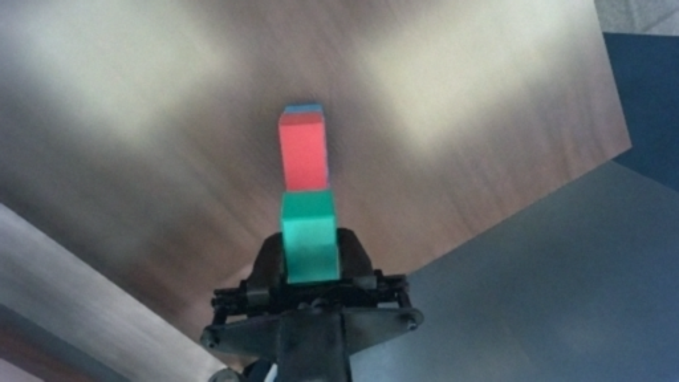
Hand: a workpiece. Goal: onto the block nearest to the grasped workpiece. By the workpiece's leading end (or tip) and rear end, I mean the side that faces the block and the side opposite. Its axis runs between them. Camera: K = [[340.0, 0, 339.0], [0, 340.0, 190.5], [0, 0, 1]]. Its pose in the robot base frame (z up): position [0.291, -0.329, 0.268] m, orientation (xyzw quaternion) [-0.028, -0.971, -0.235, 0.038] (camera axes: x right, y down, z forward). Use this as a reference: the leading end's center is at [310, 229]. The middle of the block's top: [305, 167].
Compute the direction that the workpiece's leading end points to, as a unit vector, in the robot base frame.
[0.00, -0.09, -1.00]
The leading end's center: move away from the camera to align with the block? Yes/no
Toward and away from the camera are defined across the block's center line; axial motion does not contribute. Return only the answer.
no
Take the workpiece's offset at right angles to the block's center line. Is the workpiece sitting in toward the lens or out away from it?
out
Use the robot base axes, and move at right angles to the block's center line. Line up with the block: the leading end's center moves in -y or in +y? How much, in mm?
33 mm -y
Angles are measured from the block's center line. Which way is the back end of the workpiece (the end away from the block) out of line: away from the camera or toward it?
Away from the camera
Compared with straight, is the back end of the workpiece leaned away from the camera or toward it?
Away from the camera
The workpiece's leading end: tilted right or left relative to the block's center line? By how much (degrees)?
0.1° left
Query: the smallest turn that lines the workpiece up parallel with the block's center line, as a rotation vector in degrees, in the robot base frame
[5, 0, 0]
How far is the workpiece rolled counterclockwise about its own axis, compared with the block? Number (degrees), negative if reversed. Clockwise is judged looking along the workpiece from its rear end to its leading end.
-0.5
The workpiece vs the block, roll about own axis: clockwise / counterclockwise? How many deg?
0.5° clockwise
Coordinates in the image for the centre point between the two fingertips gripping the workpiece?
[311, 243]
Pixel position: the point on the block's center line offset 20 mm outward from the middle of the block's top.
[304, 180]
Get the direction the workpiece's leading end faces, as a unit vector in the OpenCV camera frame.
[-0.09, -0.53, 0.84]
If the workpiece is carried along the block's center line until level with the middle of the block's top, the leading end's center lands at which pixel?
[310, 209]
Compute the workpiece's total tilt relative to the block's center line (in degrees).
5.1
